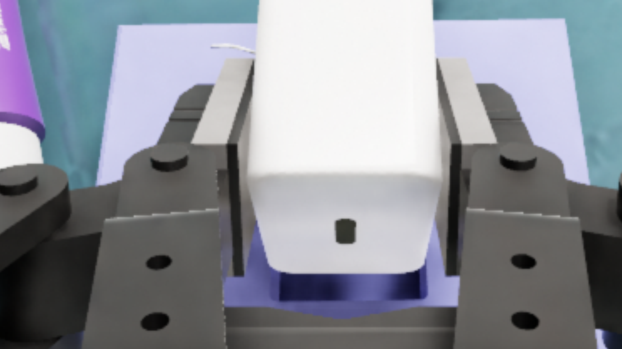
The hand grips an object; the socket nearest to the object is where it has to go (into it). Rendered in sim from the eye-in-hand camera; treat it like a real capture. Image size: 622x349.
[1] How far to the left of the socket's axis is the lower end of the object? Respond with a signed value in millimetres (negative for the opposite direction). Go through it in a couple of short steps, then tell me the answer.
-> Bottom at [346, 154], socket at [347, 173]
Gap along the axis ≈ 4.5 mm
Pushed straight in, it lands at [347, 161]
Its miss has a component of 0.0 px left
Scale that way ≈ 4.71 px/mm
Offset = 0.0 / 4.71 = 0.0 mm
So: 0.0
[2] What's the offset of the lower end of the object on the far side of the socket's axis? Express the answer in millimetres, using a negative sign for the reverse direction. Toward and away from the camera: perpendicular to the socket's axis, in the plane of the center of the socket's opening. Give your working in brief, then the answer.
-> Bottom at [346, 154], socket at [347, 173]
Gap along the axis ≈ 4.5 mm
Pushed straight in, it lands at [347, 161]
Its miss has a component of 11.9 px to the far side
Scale that way ≈ 4.49 px/mm
Offset = 11.9 / 4.49 = 2.7 mm
So: 2.7
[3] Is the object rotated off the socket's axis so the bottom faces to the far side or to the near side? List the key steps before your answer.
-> If it were straight, the object would be seen about 20° from end-on
It's seen about 24° from end-on
Its back end leans 24 - 20 = 4° to the far side, so its bottom points to the near side
So: Near side
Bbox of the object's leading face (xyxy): [278, 50, 413, 275]
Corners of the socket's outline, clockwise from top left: [277, 63], [415, 61], [428, 300], [269, 302]
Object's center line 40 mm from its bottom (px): [345, 56]
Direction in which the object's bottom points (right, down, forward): [0.00, 0.55, 0.84]
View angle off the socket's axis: 19 degrees
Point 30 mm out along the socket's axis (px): [345, 118]
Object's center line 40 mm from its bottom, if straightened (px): [343, 70]
